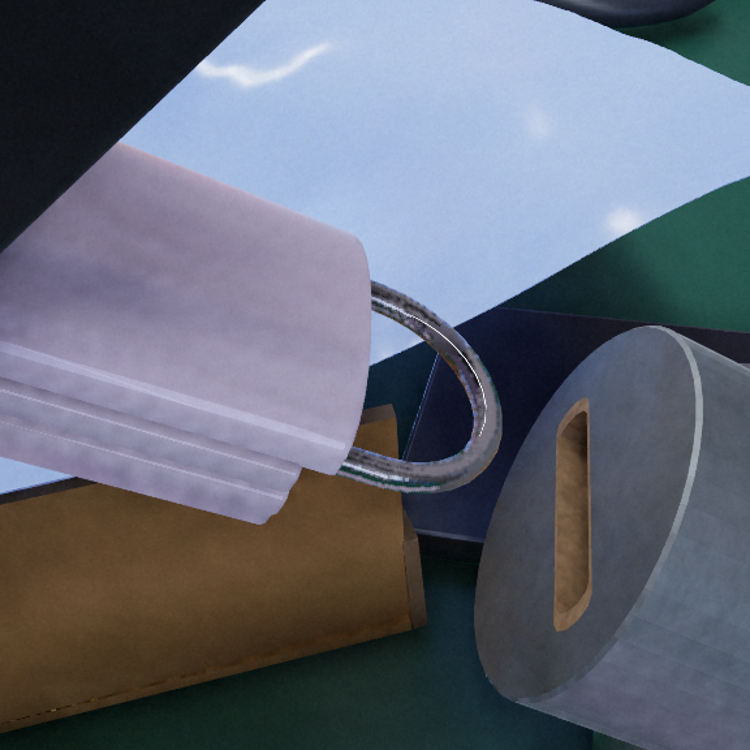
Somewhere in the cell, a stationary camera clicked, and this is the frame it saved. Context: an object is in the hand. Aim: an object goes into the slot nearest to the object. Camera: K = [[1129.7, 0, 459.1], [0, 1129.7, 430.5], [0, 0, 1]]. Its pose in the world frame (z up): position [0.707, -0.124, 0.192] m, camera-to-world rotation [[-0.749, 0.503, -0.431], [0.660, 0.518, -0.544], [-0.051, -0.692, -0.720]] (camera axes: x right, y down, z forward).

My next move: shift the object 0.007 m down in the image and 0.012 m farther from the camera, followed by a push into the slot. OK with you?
No. Tilt the object's tail end 5.2° up in the image and 6.7° farther from the camera, pivoting on its leading end. Then make that move, and push it straight in.

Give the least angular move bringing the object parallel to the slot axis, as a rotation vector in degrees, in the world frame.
[4, -3, -7]
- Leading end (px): (499, 418)
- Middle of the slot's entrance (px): (572, 506)
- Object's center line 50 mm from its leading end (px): (98, 284)
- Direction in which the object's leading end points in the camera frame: [0.86, 0.28, 0.42]
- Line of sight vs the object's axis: 63.2°
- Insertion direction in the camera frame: [0.87, 0.38, 0.32]
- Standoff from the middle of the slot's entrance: 0.020 m
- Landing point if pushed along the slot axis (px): (629, 476)
